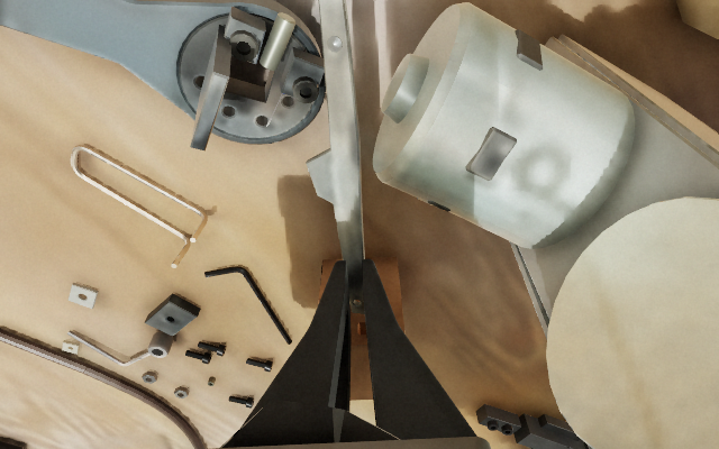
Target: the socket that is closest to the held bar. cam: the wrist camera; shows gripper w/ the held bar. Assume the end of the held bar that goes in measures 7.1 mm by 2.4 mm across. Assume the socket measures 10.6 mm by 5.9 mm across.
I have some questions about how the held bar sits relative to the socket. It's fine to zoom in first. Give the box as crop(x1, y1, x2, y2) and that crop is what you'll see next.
crop(300, 240, 420, 360)
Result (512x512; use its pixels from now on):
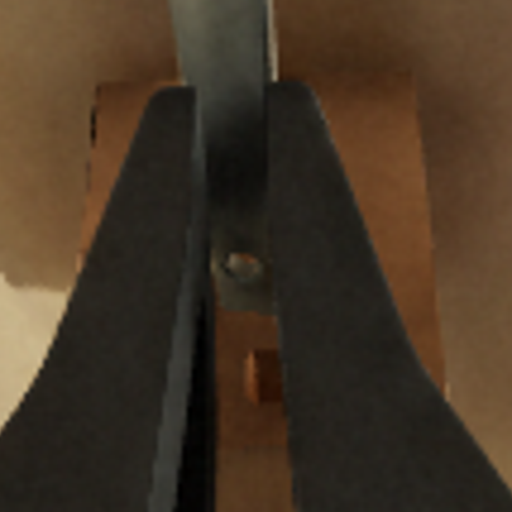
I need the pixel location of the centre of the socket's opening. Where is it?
(310, 374)
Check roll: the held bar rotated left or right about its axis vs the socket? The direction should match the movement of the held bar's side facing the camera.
left
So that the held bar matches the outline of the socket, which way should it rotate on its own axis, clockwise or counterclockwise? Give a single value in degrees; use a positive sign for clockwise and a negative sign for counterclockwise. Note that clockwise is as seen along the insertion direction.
-13
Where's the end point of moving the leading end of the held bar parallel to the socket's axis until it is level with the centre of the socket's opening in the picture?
(259, 364)
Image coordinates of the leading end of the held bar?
(255, 305)
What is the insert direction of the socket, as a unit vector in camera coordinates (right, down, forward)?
[0.05, 0.82, 0.56]
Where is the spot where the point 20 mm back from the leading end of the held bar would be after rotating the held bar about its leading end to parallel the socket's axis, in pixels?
(240, 113)
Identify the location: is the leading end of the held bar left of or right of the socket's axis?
left
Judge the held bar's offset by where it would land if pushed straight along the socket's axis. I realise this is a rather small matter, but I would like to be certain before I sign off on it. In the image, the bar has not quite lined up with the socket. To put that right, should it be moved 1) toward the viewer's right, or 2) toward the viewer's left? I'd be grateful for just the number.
1
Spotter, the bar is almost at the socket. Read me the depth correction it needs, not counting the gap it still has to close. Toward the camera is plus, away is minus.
+2 mm
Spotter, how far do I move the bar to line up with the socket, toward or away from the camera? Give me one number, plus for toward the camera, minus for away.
+2 mm
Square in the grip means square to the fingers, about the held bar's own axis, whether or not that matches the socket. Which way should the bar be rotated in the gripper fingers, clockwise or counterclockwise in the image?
Counterclockwise
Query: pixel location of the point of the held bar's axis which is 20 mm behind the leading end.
(235, 115)
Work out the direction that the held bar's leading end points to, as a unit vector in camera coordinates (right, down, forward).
[0.07, 0.82, 0.57]
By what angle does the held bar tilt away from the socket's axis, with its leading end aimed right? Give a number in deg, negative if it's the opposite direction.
1
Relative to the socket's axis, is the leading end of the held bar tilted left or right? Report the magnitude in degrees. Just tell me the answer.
1° right
